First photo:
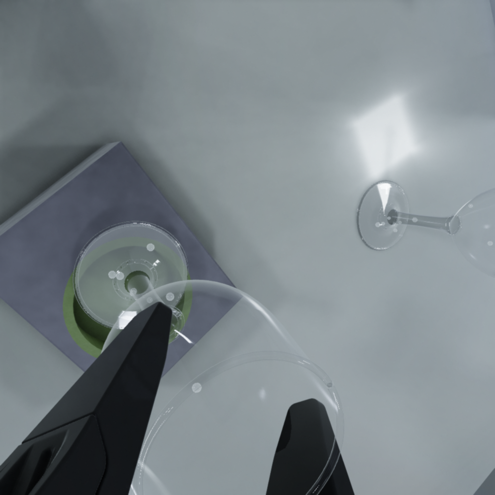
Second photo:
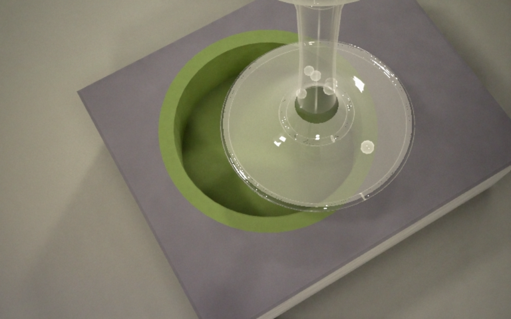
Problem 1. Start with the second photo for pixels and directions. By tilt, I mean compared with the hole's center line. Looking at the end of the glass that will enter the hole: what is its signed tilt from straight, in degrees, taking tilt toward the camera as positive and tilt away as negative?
4.0°

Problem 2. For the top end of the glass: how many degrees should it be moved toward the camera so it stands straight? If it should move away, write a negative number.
+4.0°

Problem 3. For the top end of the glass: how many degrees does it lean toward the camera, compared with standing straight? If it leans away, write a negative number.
-4.0°

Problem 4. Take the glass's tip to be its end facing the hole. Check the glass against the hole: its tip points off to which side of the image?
Right

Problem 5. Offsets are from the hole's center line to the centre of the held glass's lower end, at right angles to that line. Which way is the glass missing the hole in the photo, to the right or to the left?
It's missing it to the right.

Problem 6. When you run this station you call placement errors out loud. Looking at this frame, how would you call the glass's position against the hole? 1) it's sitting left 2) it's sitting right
2

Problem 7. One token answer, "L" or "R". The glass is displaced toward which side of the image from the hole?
R
